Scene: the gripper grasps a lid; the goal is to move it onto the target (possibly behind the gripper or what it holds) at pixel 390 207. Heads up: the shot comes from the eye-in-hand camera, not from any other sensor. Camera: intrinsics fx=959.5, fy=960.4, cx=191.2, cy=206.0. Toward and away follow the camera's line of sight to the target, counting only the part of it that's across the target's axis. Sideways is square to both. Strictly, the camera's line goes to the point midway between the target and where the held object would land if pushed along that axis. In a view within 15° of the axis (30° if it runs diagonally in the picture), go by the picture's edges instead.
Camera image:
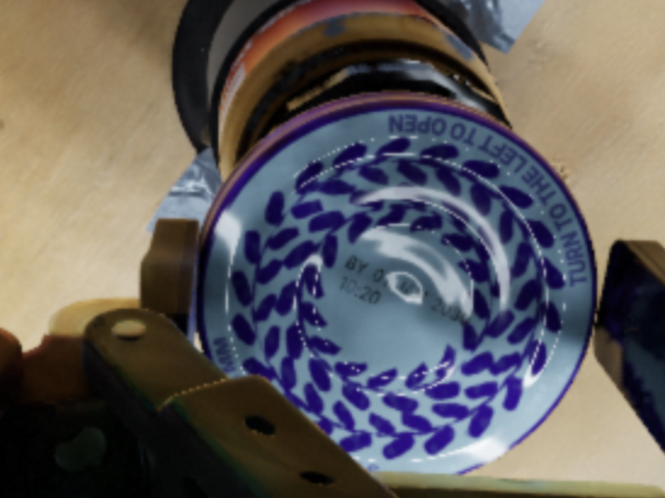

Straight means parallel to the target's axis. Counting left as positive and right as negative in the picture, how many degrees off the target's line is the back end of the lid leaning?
-4.4°

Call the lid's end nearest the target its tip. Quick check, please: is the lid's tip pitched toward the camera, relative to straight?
No

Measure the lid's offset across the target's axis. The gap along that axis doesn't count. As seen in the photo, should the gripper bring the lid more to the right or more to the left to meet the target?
It should bring it more to the right.

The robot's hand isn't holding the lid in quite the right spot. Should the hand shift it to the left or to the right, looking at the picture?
It should shift it to the right.

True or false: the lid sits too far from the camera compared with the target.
False

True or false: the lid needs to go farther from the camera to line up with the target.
True
